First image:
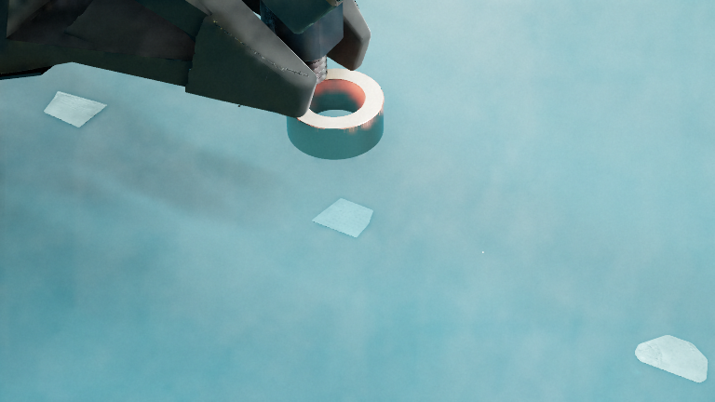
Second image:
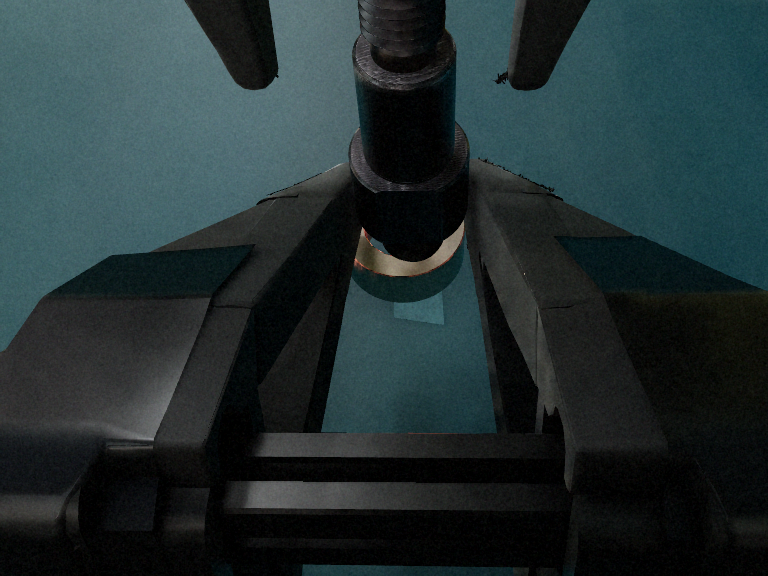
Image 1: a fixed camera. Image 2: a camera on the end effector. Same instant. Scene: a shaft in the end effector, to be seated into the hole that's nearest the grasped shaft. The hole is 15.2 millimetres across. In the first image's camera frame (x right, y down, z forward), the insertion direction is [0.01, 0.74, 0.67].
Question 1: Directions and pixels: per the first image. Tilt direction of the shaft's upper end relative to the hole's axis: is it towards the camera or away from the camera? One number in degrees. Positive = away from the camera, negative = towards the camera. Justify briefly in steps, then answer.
If it were straight, the shaft would be seen about 53° from end-on
It's seen about 53° from end-on
Its upper end leans 53 - 53 = 0°
Answer: 0
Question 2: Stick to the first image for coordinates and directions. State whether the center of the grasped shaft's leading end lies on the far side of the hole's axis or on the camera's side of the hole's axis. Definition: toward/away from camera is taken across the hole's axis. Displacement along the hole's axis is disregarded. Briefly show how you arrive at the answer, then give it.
The first image: bottom at (305, 76), hole at (334, 97)
The second image: bottom at (412, 239), hole at (402, 223)
Let g be the gap along the axis, d the offset away from the first image's camera, and s the offset to the right in the first image
s ≈ -7.2 mm
In the first image it looks 5.5 mm out along the axis: 0.79 g + 0.62 d + 0.01 s = 5.5
In the second image it looks -3.1 mm out along the axis: 0.57 g - 0.42 d + 0.71 s = -3.1
Solving: g = 5.2 mm, d = 2.3 mm
Answer: Far side
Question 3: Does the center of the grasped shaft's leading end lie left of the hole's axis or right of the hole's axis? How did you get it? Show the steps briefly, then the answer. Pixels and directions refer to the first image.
Bottom at (305, 76), hole at (334, 97)
Gap along the axis ≈ 5.3 mm
Pushed straight in, it lands at (306, 93)
Its miss has a component of 28.3 px left
Scale that way ≈ 3.94 px/mm
Offset = 28.3 / 3.94 = 7.2 mm
Answer: Left
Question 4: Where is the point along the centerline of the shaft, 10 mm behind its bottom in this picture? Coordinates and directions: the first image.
(304, 44)
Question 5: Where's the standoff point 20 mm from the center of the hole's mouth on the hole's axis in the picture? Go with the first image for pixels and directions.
(332, 32)
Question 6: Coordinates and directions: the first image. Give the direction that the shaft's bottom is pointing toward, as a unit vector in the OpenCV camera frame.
[0.00, 0.74, 0.67]
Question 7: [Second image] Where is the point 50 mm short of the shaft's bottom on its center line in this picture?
(402, 41)
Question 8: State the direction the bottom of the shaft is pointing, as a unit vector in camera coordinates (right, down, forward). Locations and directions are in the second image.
[0.05, 0.51, 0.86]
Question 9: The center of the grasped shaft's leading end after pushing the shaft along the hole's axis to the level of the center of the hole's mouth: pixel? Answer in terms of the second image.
(412, 254)
